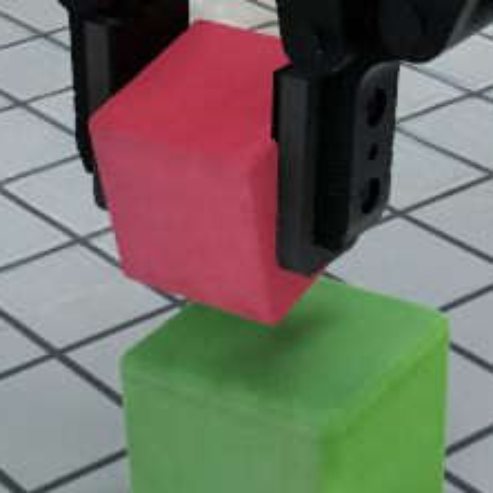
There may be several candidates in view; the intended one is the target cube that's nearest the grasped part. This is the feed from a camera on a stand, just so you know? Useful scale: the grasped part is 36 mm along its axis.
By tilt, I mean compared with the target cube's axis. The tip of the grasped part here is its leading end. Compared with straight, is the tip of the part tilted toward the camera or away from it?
The tip is tilted 11° away from the camera.
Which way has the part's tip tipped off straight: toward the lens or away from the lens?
Away from the lens, by 11°.
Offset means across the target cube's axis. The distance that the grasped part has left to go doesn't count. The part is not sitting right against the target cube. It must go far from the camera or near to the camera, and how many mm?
Near to the camera, by 2.8 mm.
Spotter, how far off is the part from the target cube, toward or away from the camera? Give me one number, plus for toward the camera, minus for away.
-2.8 mm
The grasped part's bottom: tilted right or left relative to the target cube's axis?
right
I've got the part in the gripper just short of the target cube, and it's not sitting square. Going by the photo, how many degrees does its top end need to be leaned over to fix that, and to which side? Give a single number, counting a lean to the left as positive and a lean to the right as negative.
-5°
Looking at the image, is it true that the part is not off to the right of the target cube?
Yes
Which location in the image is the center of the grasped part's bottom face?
(248, 248)
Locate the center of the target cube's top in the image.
(286, 330)
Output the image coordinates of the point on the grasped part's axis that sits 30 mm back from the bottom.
(226, 116)
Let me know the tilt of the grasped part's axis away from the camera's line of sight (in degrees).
52°
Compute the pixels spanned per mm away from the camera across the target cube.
2.6
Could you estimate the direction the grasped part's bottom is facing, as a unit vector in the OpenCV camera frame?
[0.13, 0.67, 0.73]
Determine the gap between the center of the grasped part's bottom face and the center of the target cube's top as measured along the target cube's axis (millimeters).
16.8 mm
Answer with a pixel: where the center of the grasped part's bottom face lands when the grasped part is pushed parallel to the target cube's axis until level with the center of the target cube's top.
(251, 324)
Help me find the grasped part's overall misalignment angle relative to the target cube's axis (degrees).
12°
